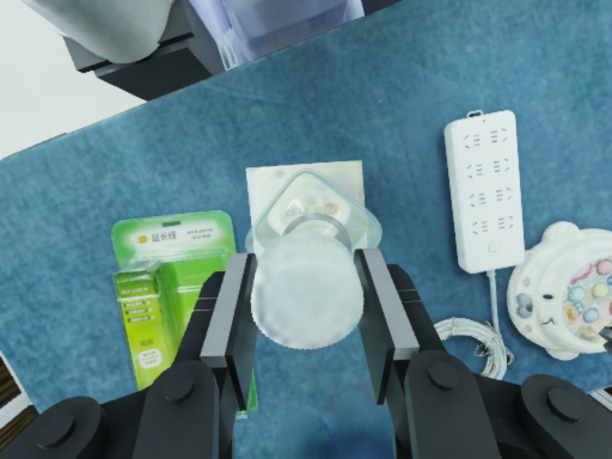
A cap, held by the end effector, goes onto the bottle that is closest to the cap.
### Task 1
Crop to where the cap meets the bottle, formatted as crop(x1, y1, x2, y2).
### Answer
crop(220, 170, 390, 340)
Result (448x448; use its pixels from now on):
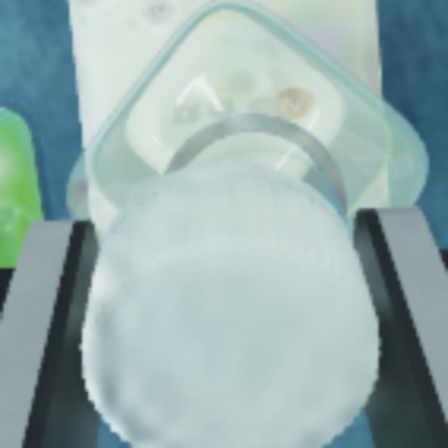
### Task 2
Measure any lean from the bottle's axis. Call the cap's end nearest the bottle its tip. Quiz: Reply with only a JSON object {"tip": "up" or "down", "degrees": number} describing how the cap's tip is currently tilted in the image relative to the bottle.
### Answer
{"tip": "up", "degrees": 16}
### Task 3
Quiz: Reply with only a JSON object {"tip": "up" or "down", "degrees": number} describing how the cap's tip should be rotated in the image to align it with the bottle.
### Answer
{"tip": "down", "degrees": 16}
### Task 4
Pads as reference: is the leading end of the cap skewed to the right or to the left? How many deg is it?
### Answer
0 degrees
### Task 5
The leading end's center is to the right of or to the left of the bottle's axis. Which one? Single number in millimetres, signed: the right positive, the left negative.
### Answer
-4.8
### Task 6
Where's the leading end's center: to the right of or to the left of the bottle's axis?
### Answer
left
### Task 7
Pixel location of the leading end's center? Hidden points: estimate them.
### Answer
(226, 275)
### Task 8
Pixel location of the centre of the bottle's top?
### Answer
(252, 209)
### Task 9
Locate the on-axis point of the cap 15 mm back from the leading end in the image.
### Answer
(231, 354)
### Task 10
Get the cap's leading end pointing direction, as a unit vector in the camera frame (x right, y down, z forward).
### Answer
[-0.03, -0.43, 0.90]
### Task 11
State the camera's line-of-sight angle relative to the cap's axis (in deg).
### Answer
34 degrees
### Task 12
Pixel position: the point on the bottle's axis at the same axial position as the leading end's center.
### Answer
(265, 275)
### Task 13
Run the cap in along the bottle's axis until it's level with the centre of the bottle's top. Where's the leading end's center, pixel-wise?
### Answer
(223, 208)
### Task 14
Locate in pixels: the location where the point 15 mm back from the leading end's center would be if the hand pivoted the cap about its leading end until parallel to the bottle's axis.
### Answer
(228, 320)
